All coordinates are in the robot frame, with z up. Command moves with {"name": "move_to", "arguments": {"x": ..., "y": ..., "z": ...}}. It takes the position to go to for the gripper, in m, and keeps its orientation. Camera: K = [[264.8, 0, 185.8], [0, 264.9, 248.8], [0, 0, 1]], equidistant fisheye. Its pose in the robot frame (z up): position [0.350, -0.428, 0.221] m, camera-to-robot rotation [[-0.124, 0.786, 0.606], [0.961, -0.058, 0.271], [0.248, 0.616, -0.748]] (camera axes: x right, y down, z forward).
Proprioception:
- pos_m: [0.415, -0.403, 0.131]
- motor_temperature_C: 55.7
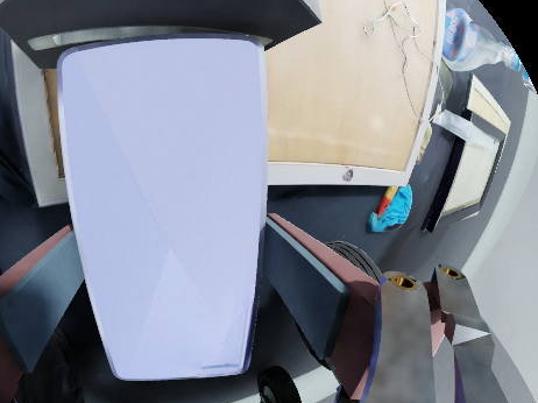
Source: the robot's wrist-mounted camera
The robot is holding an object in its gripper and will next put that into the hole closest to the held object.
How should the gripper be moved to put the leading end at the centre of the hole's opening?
{"name": "move_to", "arguments": {"x": 0.412, "y": -0.403, "z": 0.126}}
